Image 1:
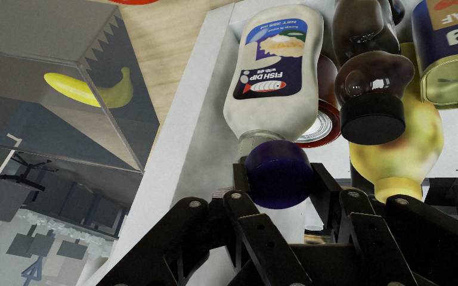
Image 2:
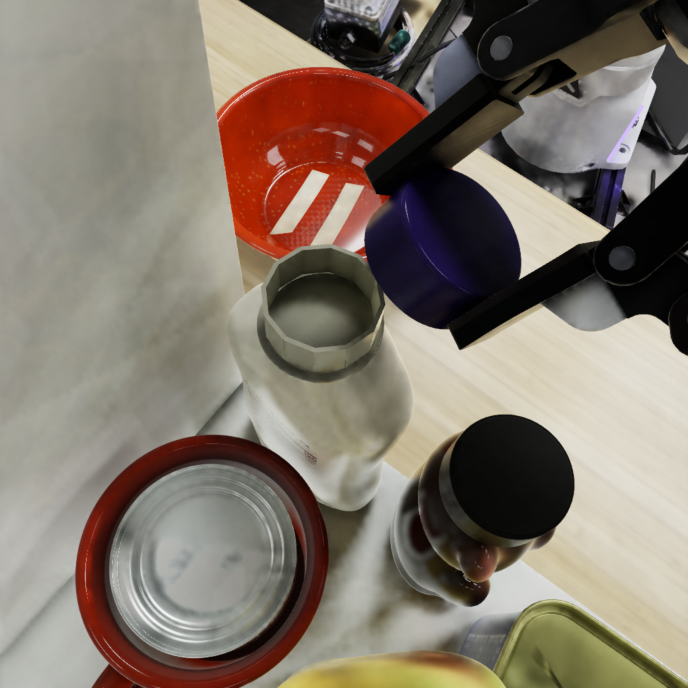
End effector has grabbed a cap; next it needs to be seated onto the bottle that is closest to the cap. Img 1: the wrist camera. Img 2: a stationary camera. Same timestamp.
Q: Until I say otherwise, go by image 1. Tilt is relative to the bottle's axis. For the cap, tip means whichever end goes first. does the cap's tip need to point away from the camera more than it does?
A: no
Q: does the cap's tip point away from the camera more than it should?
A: yes
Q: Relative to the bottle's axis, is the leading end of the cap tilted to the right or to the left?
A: left
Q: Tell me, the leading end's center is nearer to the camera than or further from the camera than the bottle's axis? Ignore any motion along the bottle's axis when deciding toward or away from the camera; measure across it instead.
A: nearer
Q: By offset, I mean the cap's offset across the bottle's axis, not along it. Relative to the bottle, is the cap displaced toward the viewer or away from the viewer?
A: Toward the viewer
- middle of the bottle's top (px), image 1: (259, 166)
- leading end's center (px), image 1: (275, 166)
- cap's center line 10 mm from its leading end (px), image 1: (277, 177)
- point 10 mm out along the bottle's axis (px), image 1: (257, 178)
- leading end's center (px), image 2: (425, 262)
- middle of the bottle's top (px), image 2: (323, 295)
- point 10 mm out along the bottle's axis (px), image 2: (324, 278)
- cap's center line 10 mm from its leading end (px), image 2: (448, 244)
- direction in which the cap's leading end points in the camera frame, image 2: [-0.51, 0.38, 0.77]
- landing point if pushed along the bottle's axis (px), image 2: (418, 283)
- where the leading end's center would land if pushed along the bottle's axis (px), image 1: (277, 150)
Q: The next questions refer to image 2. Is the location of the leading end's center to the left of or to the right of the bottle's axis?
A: right
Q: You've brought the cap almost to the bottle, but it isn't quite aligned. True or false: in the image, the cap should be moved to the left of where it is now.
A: True
